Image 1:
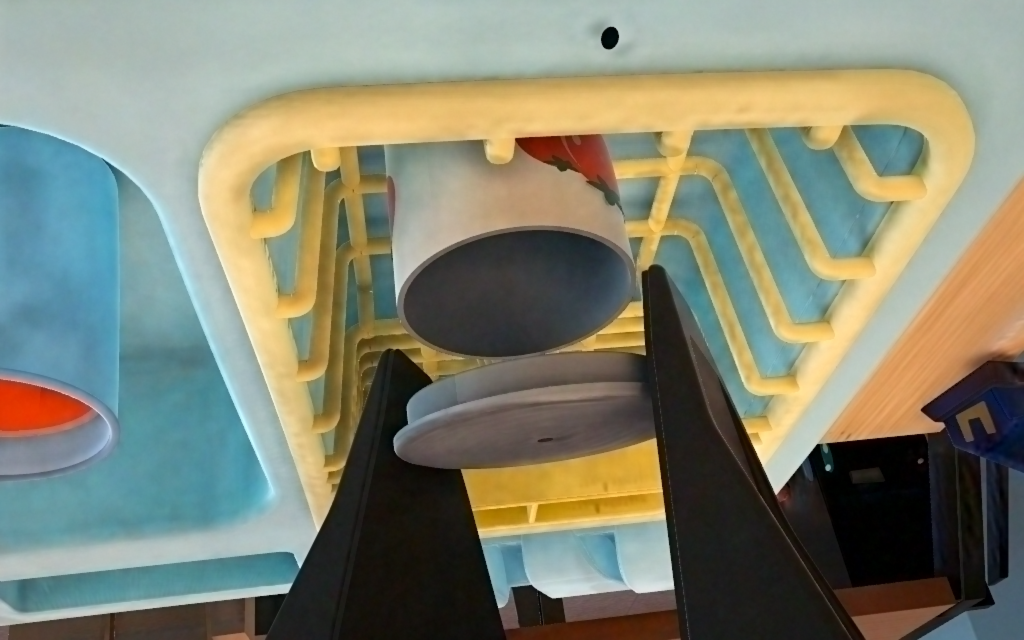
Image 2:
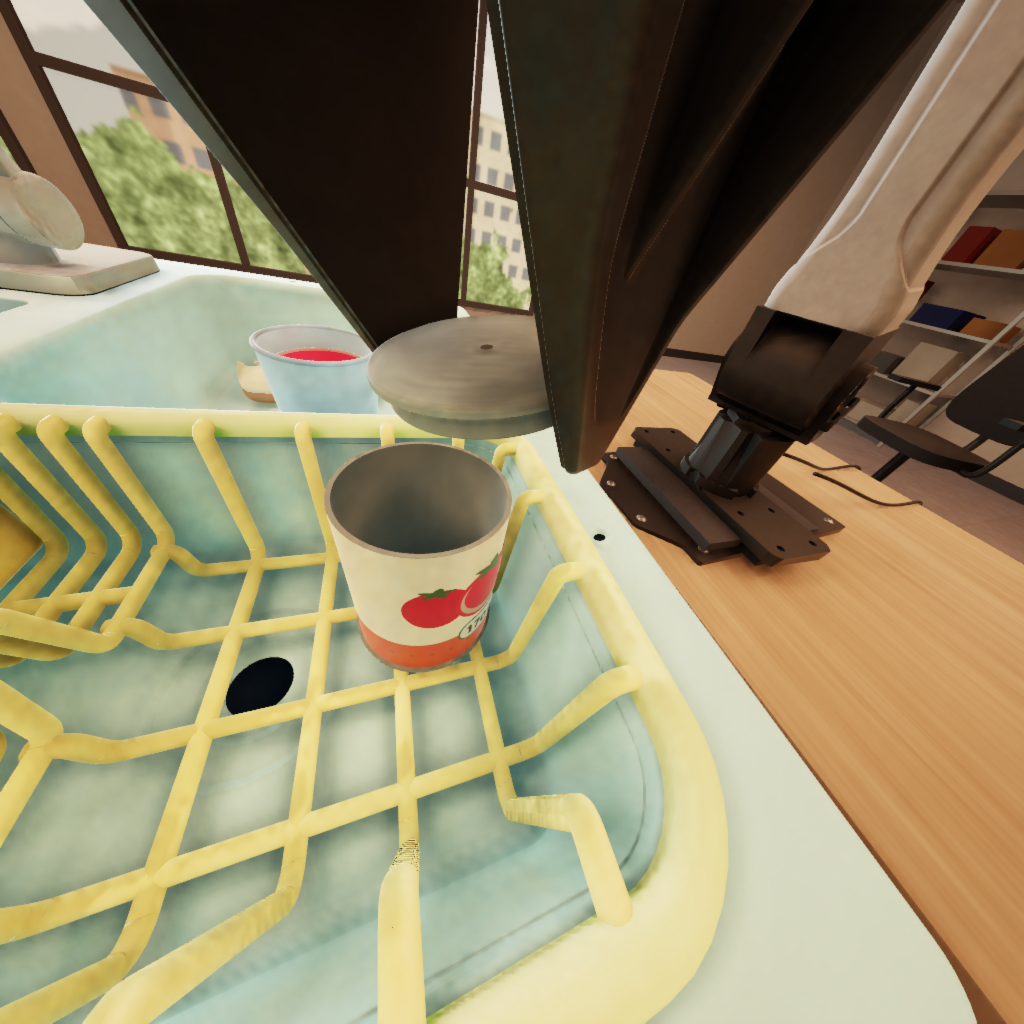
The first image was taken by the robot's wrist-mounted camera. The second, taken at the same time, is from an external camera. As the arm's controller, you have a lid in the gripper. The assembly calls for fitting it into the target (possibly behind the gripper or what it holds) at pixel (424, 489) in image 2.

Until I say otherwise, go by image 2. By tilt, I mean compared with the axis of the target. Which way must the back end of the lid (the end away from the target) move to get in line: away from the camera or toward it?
Away from the camera
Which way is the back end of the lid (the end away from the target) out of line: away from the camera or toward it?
Toward it
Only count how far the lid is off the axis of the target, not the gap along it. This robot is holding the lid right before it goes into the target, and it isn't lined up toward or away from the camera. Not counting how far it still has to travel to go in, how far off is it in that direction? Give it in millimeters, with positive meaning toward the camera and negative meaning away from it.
-3.9 mm
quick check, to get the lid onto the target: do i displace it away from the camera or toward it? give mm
toward the camera, 3.9 mm
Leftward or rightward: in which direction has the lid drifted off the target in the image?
Rightward
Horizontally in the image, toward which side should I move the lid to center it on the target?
The left.
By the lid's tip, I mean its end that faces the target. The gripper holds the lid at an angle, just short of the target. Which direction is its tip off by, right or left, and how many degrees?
Right, 13 degrees
